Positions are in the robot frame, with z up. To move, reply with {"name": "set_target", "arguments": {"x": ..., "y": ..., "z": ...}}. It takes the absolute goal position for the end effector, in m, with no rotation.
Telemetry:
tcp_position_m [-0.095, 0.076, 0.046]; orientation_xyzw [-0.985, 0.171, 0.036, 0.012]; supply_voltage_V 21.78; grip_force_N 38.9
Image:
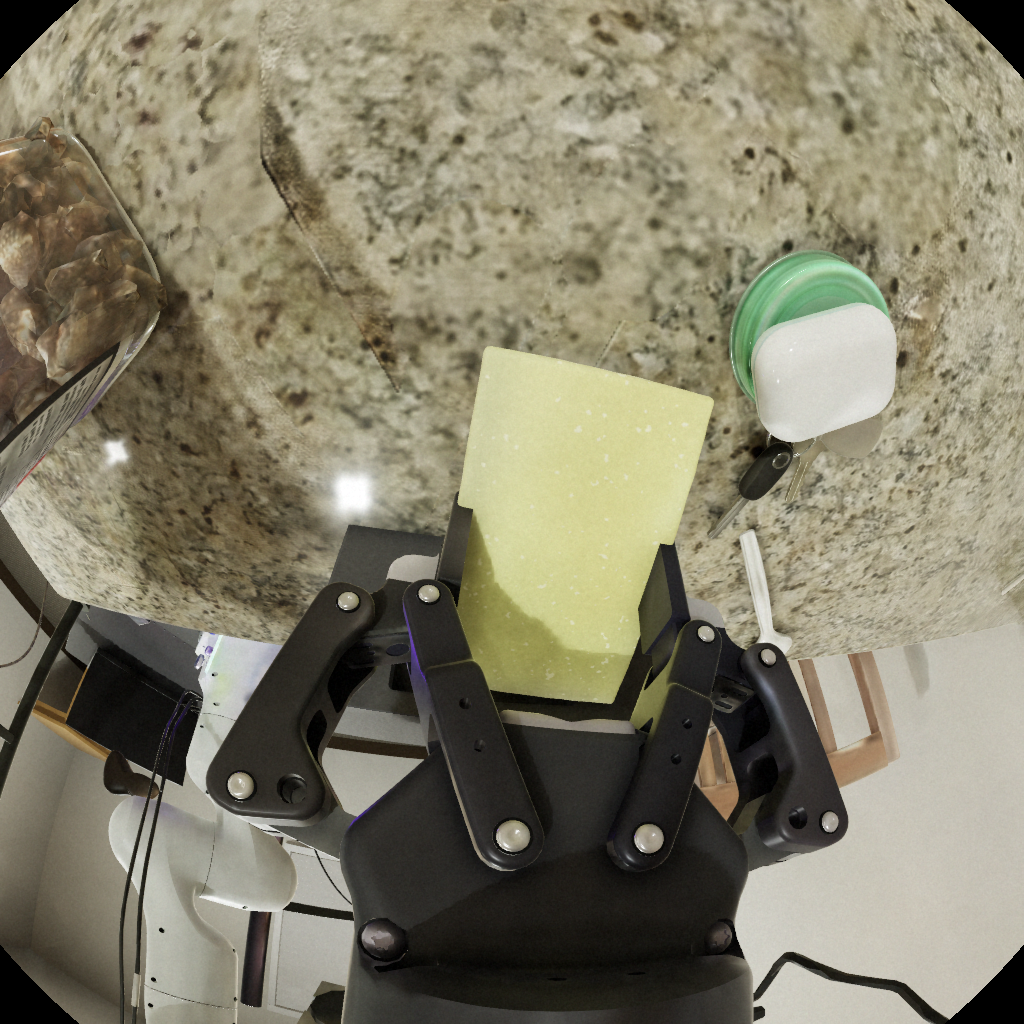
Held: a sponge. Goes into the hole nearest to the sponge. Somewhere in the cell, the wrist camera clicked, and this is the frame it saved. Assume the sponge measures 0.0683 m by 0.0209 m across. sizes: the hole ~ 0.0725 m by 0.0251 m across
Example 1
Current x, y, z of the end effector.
[-0.095, 0.076, 0.046]
